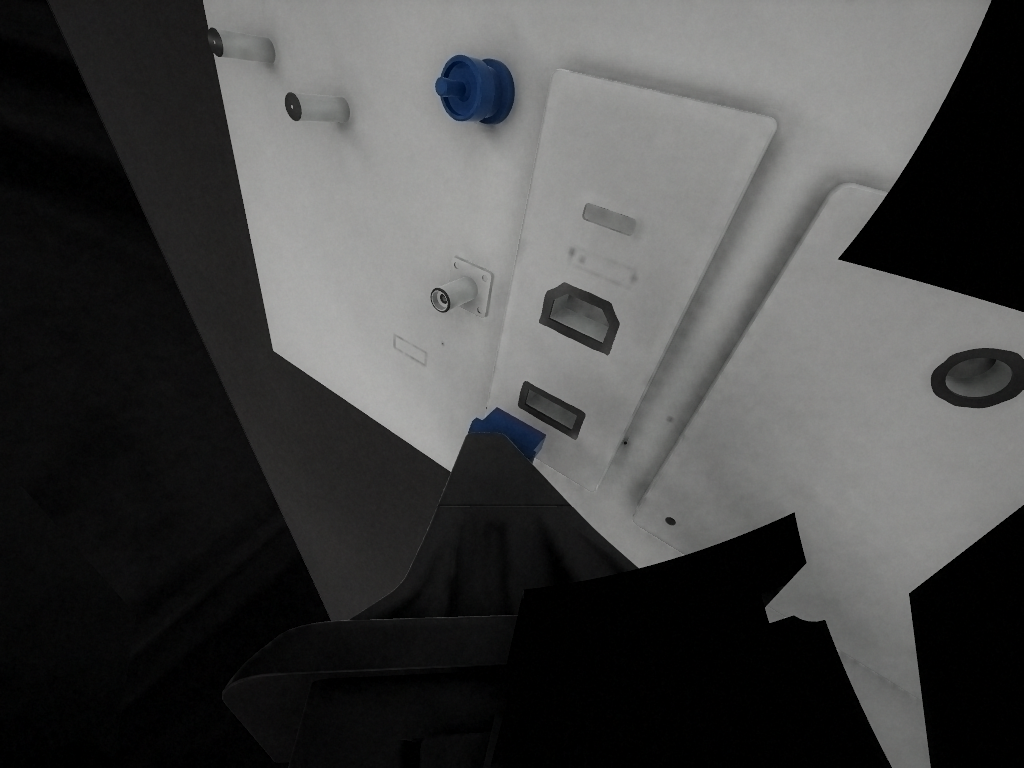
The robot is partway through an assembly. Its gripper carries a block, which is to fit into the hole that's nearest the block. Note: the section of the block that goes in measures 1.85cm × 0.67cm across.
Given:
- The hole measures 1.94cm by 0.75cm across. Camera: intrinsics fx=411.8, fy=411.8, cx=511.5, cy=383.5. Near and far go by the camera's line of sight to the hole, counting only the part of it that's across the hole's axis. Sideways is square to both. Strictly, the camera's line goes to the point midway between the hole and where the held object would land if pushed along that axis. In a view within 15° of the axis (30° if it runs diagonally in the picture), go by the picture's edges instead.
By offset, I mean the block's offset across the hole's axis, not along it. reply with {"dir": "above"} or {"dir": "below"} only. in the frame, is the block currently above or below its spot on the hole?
{"dir": "above"}
